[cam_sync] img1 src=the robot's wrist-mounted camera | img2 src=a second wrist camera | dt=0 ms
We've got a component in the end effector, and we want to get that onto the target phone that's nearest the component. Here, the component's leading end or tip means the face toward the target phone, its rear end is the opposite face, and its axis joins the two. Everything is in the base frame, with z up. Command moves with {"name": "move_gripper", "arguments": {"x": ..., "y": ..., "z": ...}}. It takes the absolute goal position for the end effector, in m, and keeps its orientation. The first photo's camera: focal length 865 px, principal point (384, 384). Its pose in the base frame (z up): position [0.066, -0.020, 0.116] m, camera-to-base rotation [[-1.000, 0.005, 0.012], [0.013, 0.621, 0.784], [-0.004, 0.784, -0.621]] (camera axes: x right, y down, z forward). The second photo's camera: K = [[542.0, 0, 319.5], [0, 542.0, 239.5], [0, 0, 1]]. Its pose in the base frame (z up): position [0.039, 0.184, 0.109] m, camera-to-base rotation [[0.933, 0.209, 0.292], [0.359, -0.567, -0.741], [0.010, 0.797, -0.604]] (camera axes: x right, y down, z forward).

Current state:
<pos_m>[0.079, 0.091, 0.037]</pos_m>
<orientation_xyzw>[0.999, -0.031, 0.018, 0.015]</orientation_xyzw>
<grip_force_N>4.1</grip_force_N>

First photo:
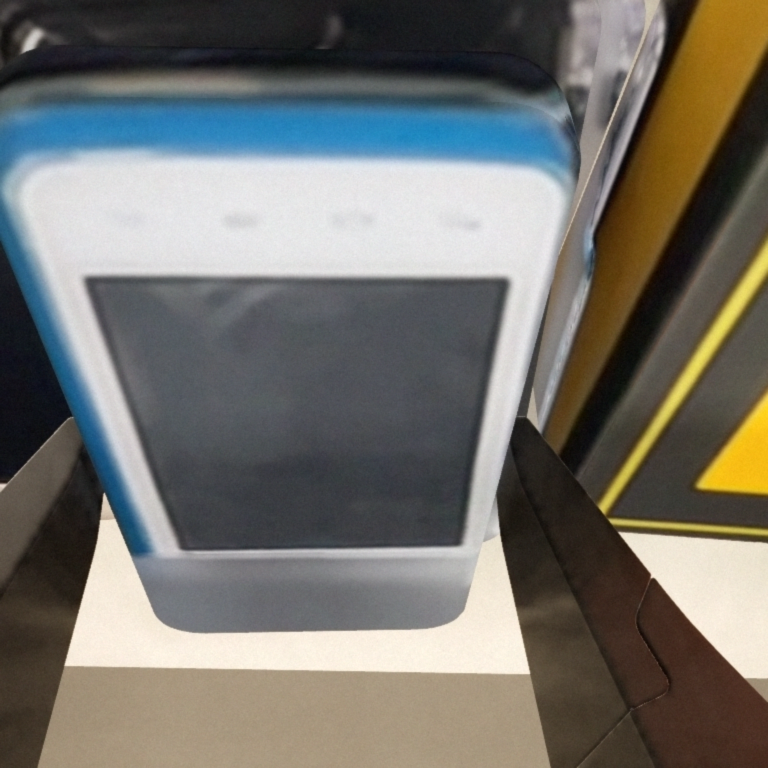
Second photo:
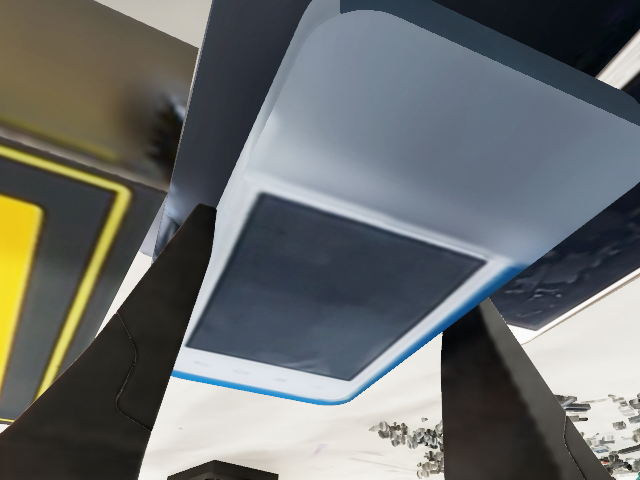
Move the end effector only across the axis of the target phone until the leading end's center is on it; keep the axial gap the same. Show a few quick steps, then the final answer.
Now at [0.079, 0.091, 0.037]
Move by [-0.002, 0.009, 0.000]
x: 0.079 - 0.002 = 0.077
y: 0.091 + 0.009 = 0.100
z: 0.037 + 0.000 = 0.037
=> {"name": "move_gripper", "arguments": {"x": 0.077, "y": 0.100, "z": 0.037}}
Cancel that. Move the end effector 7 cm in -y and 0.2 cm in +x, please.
{"name": "move_gripper", "arguments": {"x": 0.081, "y": 0.021, "z": 0.037}}
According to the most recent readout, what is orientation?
[0.999, -0.031, 0.018, 0.015]
